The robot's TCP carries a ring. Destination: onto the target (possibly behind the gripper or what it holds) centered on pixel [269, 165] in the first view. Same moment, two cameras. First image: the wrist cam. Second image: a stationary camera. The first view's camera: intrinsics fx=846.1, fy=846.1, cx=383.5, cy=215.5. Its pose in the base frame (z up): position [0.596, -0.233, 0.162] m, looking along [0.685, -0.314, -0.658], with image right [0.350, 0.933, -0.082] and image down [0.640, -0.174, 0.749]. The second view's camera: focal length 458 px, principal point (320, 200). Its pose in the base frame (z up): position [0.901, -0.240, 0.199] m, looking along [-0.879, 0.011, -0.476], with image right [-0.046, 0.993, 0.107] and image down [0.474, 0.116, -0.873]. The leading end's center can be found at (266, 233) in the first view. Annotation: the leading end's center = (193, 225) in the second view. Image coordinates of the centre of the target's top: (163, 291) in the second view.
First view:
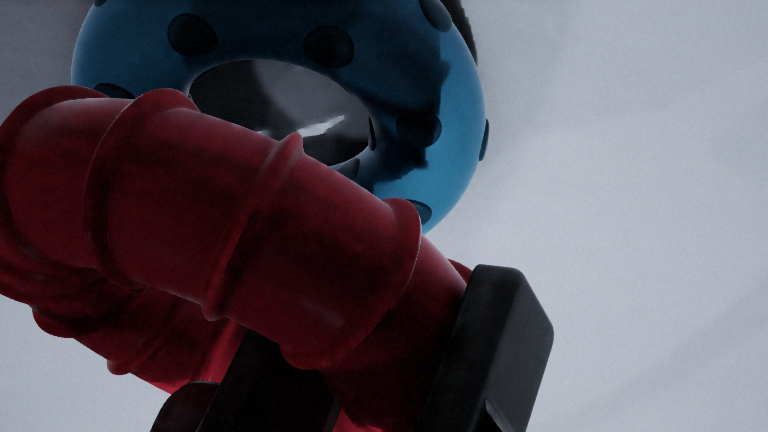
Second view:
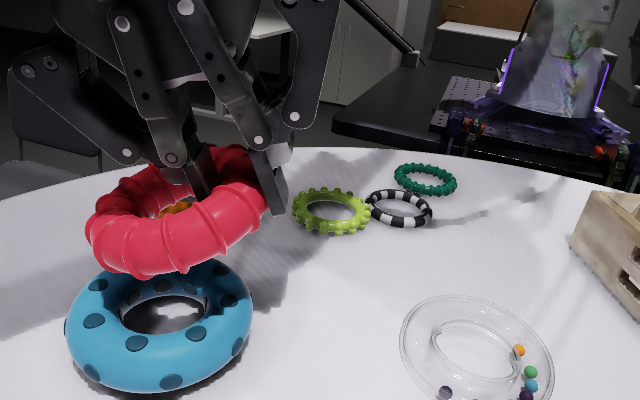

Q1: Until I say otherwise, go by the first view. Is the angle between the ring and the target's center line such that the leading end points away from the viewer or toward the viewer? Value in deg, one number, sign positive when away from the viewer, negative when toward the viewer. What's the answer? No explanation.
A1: -16
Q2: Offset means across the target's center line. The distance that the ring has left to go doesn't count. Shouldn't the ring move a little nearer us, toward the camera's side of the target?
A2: No
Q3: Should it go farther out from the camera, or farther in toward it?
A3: Farther out from the camera, 20 mm.
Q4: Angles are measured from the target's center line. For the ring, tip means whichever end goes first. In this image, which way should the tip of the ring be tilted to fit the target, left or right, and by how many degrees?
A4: Left, 13 degrees
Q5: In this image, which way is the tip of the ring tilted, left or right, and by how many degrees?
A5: Right, 13 degrees
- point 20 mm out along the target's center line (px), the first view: (253, 232)
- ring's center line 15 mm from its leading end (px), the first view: (229, 304)
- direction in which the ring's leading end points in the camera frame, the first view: [0.36, -0.82, 0.45]
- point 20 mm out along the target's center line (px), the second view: (161, 261)
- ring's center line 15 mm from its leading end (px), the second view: (182, 202)
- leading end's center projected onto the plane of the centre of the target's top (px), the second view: (195, 277)
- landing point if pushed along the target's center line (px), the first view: (295, 105)
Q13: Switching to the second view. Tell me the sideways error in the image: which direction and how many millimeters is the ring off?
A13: Right, 17 mm
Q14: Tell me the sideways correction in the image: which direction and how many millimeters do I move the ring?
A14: Left, 17 mm
